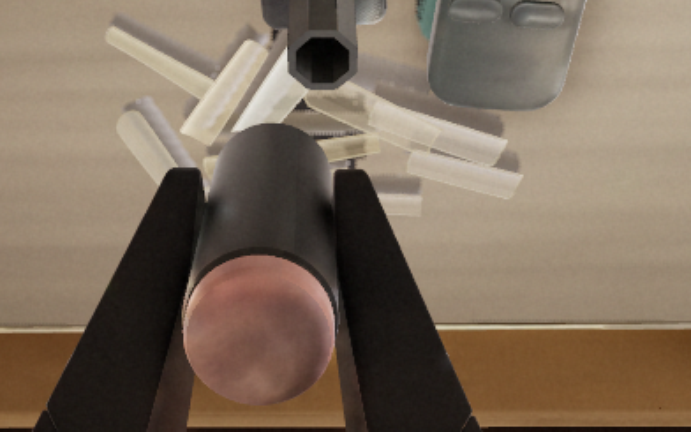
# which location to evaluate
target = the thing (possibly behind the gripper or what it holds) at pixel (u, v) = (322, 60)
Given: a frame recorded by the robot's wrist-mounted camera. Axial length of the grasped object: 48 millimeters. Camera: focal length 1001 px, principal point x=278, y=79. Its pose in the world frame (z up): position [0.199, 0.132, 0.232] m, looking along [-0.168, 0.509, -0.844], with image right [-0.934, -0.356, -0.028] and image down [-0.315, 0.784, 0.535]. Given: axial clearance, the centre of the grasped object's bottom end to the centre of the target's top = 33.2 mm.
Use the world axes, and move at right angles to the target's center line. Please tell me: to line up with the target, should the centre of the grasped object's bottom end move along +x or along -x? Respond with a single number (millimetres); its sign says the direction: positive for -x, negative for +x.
+7
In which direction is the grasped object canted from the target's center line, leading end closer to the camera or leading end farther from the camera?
Farther
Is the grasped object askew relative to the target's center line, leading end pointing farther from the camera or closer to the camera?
Farther
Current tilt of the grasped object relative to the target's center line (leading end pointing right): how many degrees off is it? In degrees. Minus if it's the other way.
0
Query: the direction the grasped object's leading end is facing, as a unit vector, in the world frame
[-0.11, 0.29, -0.95]
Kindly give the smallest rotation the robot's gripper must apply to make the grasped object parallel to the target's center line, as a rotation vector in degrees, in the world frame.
[-17, -6, 0]
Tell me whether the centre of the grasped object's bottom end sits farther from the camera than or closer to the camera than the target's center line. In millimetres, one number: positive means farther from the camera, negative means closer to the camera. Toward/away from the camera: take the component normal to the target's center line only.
0
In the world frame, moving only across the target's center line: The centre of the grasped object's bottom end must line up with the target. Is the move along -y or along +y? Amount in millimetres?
-y, 3 mm
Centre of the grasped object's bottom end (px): x=272, y=179
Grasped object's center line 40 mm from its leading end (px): x=261, y=308
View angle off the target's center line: 31°
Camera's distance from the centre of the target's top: 17.3 cm
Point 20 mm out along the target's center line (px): x=323, y=127
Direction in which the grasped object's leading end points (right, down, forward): [0.02, -0.25, 0.97]
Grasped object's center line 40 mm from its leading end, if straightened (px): x=260, y=401
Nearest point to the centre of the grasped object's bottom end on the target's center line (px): x=324, y=180
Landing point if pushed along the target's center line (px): x=278, y=60
